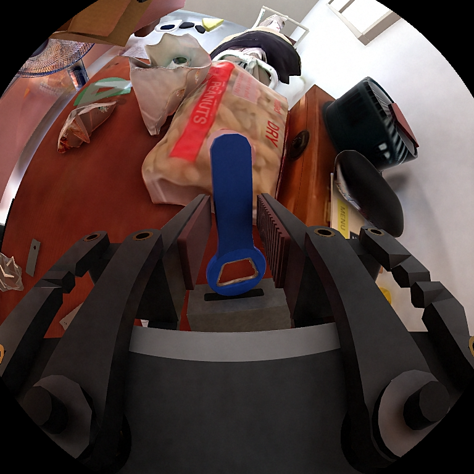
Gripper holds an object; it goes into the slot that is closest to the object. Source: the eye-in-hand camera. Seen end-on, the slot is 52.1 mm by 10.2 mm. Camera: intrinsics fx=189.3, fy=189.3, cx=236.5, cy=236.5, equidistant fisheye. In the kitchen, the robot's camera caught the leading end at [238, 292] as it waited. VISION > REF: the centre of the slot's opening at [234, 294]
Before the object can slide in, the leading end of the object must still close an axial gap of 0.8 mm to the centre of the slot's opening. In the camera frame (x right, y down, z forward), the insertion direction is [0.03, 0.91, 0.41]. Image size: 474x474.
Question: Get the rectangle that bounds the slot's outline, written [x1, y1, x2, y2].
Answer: [204, 288, 264, 301]

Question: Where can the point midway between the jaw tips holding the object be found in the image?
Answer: [233, 210]

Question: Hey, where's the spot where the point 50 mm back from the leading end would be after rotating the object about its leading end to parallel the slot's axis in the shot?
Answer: [236, 241]

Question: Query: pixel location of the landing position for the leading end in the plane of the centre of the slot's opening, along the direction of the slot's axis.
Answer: [238, 293]

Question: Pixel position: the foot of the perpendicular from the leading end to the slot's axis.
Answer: [234, 294]

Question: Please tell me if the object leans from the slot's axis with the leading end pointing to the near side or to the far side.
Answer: Far side

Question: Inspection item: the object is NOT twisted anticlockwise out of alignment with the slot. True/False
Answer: False

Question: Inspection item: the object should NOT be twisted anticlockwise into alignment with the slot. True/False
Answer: True

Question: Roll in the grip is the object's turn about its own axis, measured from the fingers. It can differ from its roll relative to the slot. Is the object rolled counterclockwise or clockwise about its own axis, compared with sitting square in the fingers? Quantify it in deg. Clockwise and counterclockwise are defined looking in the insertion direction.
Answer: Counterclockwise, 17 deg

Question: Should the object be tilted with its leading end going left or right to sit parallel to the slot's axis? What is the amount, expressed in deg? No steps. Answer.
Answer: Left, 1 deg
